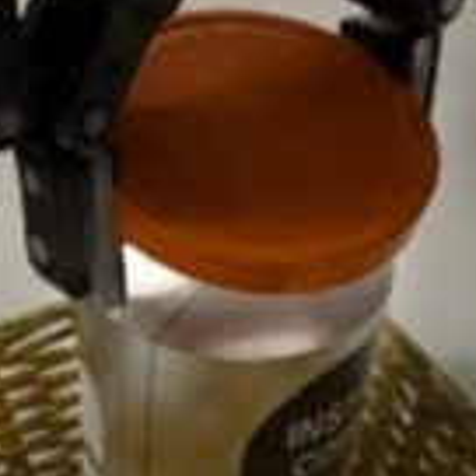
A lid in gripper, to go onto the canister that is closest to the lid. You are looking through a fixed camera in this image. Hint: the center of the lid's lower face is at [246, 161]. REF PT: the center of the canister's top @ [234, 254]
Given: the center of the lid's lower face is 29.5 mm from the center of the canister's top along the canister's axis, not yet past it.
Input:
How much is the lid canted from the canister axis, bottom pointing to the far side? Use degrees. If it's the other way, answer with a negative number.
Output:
6.7

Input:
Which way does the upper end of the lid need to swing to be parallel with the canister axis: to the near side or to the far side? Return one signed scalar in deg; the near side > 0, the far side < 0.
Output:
-6.7

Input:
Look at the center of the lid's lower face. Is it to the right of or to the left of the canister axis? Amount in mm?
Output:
Right, 0.5 mm

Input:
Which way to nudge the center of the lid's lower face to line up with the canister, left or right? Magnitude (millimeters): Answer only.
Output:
Left, 0.5 mm

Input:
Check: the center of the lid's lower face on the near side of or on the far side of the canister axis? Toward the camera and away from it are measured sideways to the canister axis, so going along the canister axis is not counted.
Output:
Near side

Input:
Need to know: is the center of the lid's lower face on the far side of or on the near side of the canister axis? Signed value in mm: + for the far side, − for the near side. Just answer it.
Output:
-6.1

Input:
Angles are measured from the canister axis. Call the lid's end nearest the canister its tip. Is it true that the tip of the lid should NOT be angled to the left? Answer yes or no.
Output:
yes
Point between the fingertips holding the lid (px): [232, 272]
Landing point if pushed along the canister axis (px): [235, 270]
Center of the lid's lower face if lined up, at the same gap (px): [245, 144]
